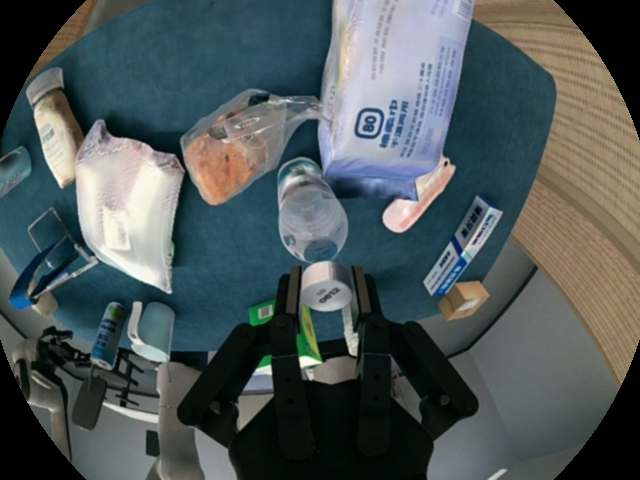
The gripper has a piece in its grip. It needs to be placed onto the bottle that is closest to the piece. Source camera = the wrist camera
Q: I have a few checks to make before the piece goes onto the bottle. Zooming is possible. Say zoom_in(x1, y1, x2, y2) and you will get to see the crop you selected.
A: zoom_in(290, 220, 390, 320)
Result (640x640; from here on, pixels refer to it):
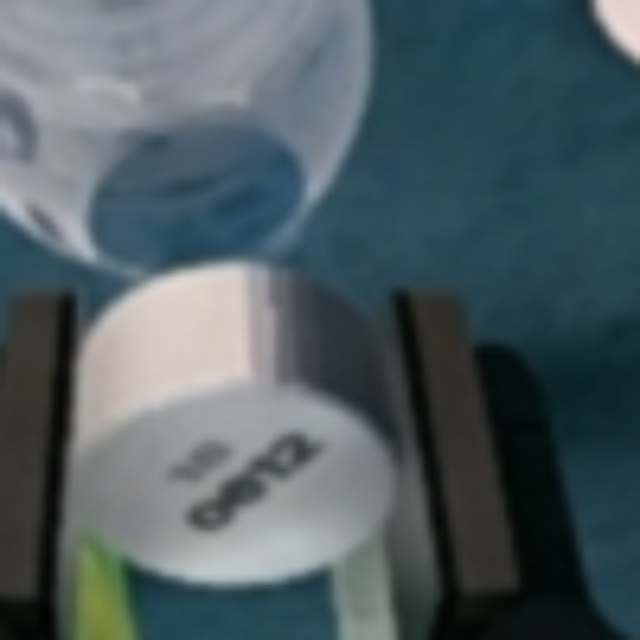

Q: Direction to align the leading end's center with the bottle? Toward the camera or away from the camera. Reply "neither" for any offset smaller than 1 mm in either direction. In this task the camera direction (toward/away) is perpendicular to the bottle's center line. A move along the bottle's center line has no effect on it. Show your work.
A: Leading end at [233, 368], bottle at [222, 290]
Gap along the axis ≈ 14.2 mm
Pushed straight on, it lands at [206, 270]
Its miss has a component of 23.8 px toward the camera
Scale that way ≈ 6.58 px/mm
Offset = 23.8 / 6.58 = 3.6 mm
Answer: Away

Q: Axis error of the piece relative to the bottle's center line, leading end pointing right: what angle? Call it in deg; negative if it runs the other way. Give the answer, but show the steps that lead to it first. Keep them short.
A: Leading end at [233, 368]
10 mm back along its center line: [236, 447]
If it were straight, that would be at [255, 446]
The difference has a component of 18.2 px left
At about 10.69 px/mm, that's 18.2 / 10.69 = 1.7 mm
Its tail end leans asin(1.7 / 10) = 10° that way, so its leading end points right
Answer: 10

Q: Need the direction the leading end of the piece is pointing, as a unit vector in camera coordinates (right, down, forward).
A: [-0.01, -0.62, 0.79]

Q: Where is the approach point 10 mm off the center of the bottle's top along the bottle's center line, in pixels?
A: [241, 358]
